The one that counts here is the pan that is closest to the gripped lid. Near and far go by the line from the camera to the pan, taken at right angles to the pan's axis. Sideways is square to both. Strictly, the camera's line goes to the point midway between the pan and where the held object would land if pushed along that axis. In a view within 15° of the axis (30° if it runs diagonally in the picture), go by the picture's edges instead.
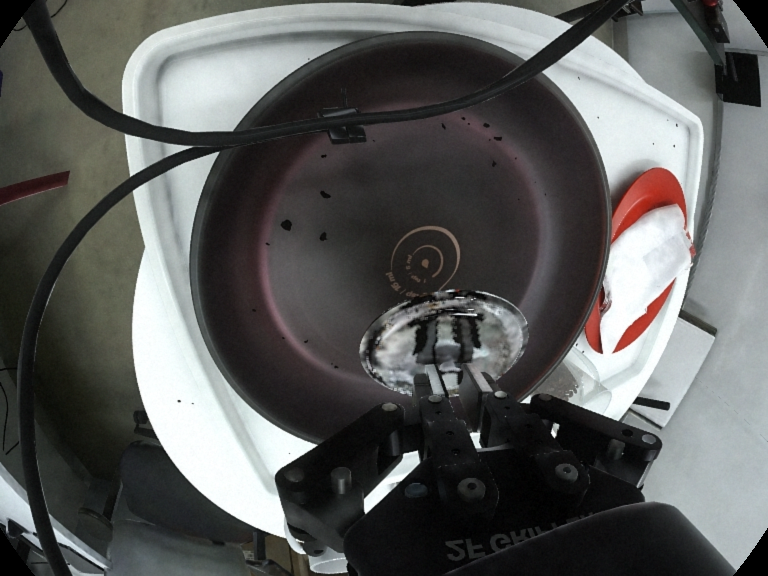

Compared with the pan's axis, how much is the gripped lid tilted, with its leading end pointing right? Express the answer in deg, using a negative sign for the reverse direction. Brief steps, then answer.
Leading end at (445, 353)
10 mm back along its center line: (447, 367)
If it were straight, that would be at (452, 363)
The difference has a component of 6.7 px left
At about 1.84 px/mm, that's 6.7 / 1.84 = 3.6 mm
Its tail end leans asin(3.6 / 10) = 21° that way, so its leading end points right
Answer: 21

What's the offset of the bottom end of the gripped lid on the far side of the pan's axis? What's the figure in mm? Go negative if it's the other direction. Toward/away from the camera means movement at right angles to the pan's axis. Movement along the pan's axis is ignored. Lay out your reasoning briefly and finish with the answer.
Leading end at (445, 353), pan at (454, 296)
Gap along the axis ≈ 27.9 mm
Pushed straight in, it lands at (427, 327)
Its miss has a component of 7.2 px away from the camera
Scale that way ≈ 1.24 px/mm
Offset = 7.2 / 1.24 = 5.8 mm
Answer: 5.8

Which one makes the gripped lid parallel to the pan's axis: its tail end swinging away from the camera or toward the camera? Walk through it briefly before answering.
Leading end at (445, 353)
10 mm back along its center line: (447, 367)
If it were straight, that would be at (452, 363)
The difference has a component of 0.8 px away from the camera
At about 1.24 px/mm, that's 0.8 / 1.24 = 0.6 mm
Its tail end leans asin(0.6 / 10) = 3° that way, so its leading end points toward the camera
Answer: Toward

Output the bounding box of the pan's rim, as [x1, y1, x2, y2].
[199, 40, 608, 450]

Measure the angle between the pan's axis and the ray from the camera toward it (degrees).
38 degrees

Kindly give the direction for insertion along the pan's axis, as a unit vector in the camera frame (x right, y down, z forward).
[-0.25, -0.41, 0.88]

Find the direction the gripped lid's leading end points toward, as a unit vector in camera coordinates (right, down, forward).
[0.01, -0.66, 0.75]
